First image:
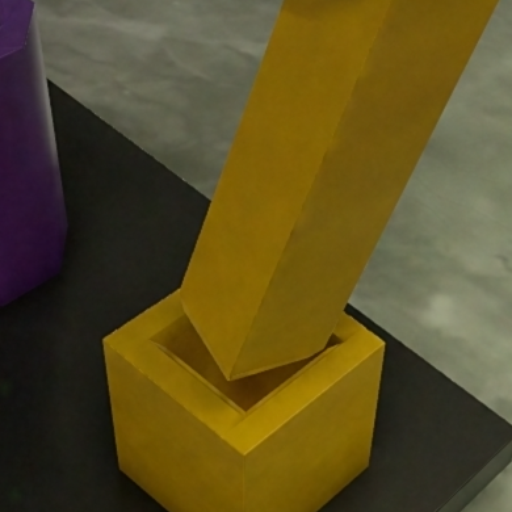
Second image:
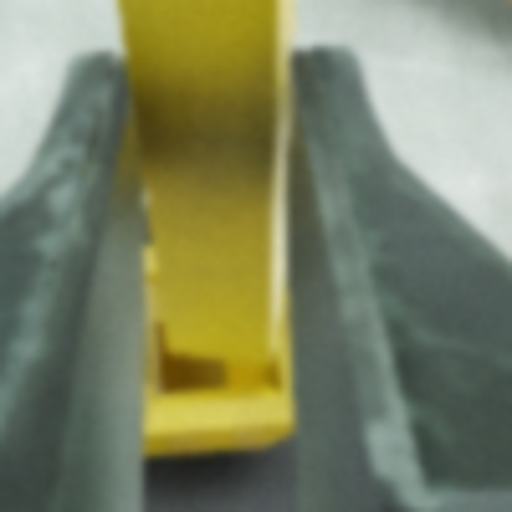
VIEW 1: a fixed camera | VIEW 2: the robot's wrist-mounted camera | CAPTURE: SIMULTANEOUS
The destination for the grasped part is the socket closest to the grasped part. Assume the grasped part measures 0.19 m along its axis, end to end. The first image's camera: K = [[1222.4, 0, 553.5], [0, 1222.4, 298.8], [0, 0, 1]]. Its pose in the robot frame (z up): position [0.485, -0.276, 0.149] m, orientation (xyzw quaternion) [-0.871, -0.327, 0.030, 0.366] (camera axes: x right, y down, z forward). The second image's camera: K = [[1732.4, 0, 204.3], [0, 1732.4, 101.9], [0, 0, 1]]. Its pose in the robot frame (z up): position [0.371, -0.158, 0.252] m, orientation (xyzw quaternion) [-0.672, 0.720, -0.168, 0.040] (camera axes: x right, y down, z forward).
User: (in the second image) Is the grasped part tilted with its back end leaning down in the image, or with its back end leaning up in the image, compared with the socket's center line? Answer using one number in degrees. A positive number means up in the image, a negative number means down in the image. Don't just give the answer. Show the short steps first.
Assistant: Leading end at (227, 317)
50 mm back along its center line: (220, 163)
If it were straight, that would be at (310, 234)
The difference has a component of 71.3 px up in the image
At about 8.9 px/mm, that's 71.3 / 8.9 = 8.0 mm
Its back end leans asin(8.0 / 50) = 9° that way, so its leading end points down in the image
Answer: 9

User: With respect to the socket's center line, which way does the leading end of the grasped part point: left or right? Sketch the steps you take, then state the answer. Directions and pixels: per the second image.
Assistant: Leading end at (227, 317)
50 mm back along its center line: (220, 163)
If it were straight, that would be at (310, 234)
The difference has a component of 86.7 px left
At about 9.0 px/mm, that's 86.7 / 9.0 = 9.6 mm
Its back end leans asin(9.6 / 50) = 11° that way, so its leading end points right
Answer: right

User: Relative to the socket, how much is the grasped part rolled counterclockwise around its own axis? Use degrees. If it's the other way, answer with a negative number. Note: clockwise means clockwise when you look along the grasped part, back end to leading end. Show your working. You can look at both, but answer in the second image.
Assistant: Across its leading end, its midline runs from (179, 311) to (274, 323)
Matched to the socket, that would run from (179, 322) to (274, 312)
So it's rolled about 15° clockwise
Answer: -15

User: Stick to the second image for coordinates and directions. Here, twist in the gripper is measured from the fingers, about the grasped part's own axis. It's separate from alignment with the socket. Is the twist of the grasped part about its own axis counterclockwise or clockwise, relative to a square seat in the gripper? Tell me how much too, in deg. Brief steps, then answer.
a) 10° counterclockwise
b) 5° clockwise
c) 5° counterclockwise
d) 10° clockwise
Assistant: Across its leading end, its midline runs from (179, 311) to (274, 323)
Square in the fingers, that would run from (179, 318) to (275, 316)
So it's rolled about 10° clockwise
Answer: d

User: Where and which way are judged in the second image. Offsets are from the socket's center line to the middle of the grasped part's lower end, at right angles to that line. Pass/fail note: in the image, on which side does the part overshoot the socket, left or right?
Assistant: Right

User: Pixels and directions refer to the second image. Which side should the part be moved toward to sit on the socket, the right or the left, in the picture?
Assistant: left

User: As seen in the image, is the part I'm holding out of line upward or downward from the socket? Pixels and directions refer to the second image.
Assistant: upward

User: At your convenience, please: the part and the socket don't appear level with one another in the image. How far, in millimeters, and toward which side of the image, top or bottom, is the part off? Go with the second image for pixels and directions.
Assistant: Toward the top, 1.7 mm
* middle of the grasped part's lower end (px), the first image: (246, 334)
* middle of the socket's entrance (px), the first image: (247, 340)
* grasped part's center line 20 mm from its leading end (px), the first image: (291, 231)
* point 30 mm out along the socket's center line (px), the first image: (248, 175)
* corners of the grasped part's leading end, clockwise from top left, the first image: (177, 308), (265, 286), (314, 359), (226, 386)
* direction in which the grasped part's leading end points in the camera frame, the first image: [-0.43, 0.63, 0.65]
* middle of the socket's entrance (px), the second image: (211, 334)
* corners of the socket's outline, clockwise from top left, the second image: (145, 277), (265, 270), (278, 391), (156, 400)
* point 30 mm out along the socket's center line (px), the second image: (254, 291)
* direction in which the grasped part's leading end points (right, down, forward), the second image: [0.03, 0.45, 0.89]
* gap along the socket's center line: 4.0 mm
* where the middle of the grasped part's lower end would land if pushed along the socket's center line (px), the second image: (222, 322)
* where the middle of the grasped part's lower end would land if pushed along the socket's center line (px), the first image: (246, 353)
